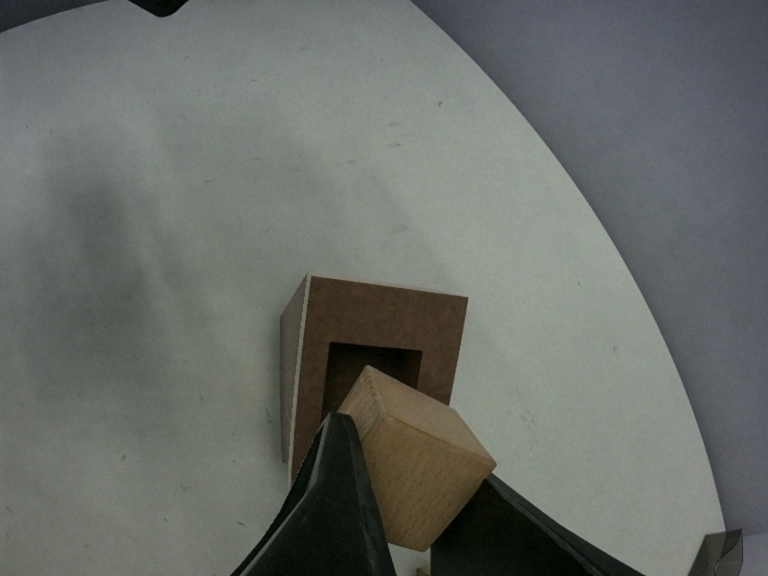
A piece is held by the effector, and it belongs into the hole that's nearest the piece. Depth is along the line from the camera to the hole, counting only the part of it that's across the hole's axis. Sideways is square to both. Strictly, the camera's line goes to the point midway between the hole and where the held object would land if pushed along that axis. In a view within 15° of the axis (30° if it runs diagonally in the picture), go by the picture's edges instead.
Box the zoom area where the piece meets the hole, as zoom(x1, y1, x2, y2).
zoom(250, 260, 540, 550)
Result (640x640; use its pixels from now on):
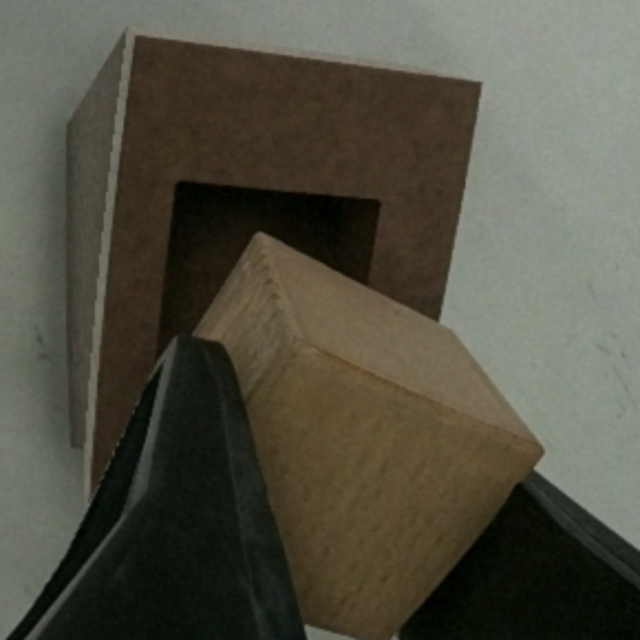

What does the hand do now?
Tilt the piece's rear end 5.5° right, pivoting on its leading end. Turn it 22.5° counterclockwise, as seen from its rear end. Shift the piece 2.2 mm right and 2.9 mm to the near side. Then push it straight in.

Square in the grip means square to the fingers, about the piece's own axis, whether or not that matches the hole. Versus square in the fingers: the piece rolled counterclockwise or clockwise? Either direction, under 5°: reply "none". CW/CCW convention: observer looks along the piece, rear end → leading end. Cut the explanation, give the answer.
Clockwise

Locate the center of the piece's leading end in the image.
(298, 376)

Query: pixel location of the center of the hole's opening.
(267, 289)

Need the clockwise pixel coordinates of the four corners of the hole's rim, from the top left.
(176, 179), (381, 199), (349, 383), (153, 375)

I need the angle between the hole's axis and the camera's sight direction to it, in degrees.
23.6°

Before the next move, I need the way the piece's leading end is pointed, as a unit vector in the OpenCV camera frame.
[-0.15, -0.12, 0.98]

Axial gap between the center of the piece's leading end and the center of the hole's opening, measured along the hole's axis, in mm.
22.9 mm

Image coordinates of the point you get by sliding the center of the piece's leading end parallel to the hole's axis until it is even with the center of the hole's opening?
(263, 311)

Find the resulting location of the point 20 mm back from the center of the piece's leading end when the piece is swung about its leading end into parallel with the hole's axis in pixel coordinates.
(343, 455)

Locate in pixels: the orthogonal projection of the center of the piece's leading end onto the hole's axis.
(303, 350)
